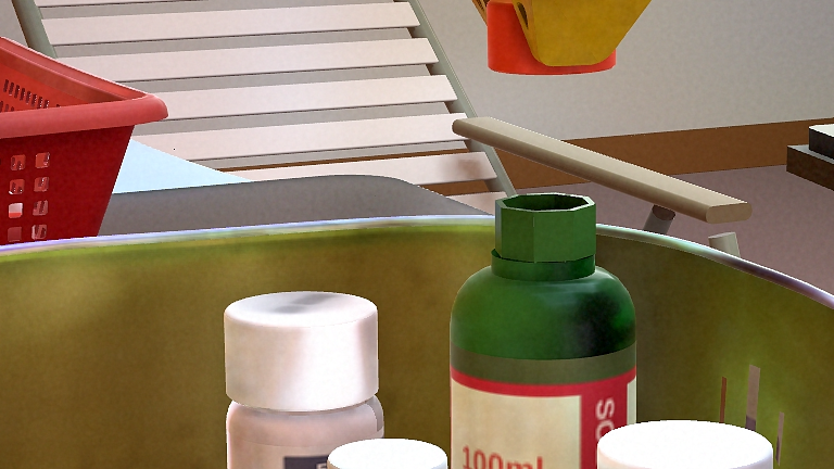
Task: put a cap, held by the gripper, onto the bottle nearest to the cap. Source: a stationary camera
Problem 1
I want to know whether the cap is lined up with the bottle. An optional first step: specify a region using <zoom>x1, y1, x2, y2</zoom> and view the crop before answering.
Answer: <zoom>430, 50, 640, 260</zoom>
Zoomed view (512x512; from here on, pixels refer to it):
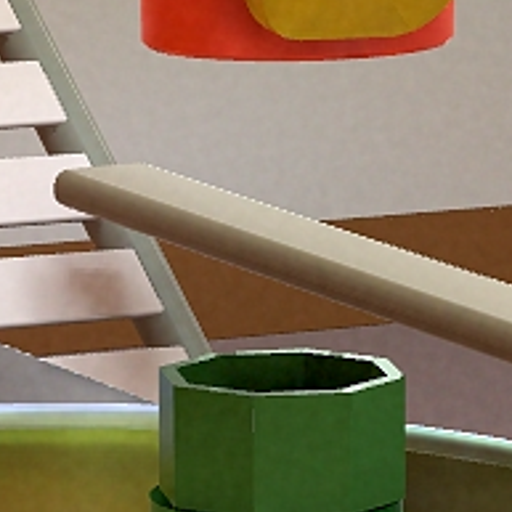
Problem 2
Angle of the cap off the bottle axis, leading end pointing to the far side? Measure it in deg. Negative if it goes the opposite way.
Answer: 0
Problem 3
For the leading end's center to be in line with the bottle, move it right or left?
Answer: Left
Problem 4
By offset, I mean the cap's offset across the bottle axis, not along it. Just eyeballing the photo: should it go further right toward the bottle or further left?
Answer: It should go further left.
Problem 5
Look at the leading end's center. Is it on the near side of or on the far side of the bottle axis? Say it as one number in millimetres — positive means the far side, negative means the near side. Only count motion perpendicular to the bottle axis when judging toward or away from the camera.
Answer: 0.7
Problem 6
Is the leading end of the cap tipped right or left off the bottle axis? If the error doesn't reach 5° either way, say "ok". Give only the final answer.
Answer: ok
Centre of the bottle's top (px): (281, 371)
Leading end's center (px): (297, 42)
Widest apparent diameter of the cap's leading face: 312 px
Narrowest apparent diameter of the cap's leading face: 39 px
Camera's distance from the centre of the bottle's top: 50.9 cm
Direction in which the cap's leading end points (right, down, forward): [0.02, 0.98, 0.19]
